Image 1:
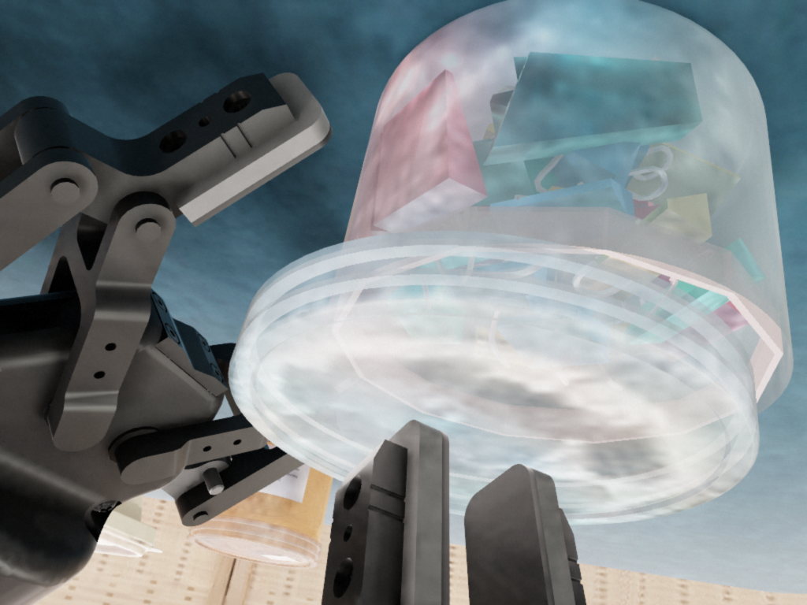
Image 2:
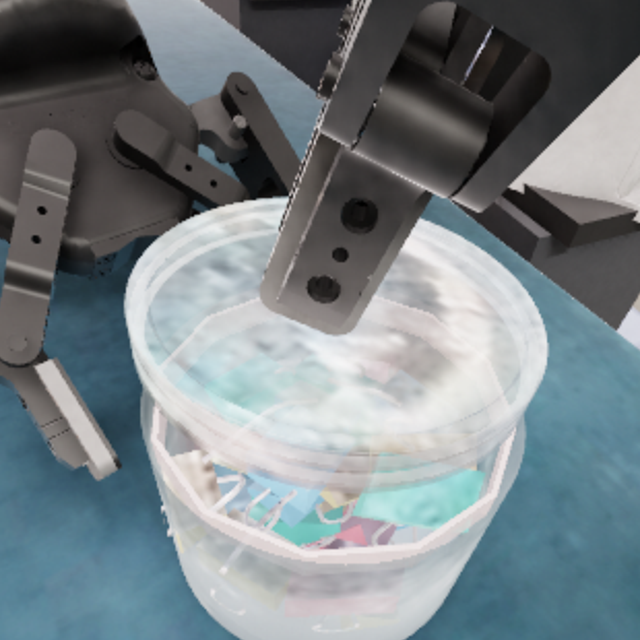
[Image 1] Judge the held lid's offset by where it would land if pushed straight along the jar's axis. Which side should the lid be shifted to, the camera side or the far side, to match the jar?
The far side, 6.3 mm.

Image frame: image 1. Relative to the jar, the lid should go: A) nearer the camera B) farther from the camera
B

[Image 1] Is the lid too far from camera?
No

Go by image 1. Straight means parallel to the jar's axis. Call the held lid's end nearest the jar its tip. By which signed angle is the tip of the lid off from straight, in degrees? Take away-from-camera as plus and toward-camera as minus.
+3.2°

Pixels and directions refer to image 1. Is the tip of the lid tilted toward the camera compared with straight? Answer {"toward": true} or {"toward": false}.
{"toward": false}

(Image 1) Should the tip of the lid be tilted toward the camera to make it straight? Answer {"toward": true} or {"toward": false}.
{"toward": true}

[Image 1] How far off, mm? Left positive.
11.8 mm
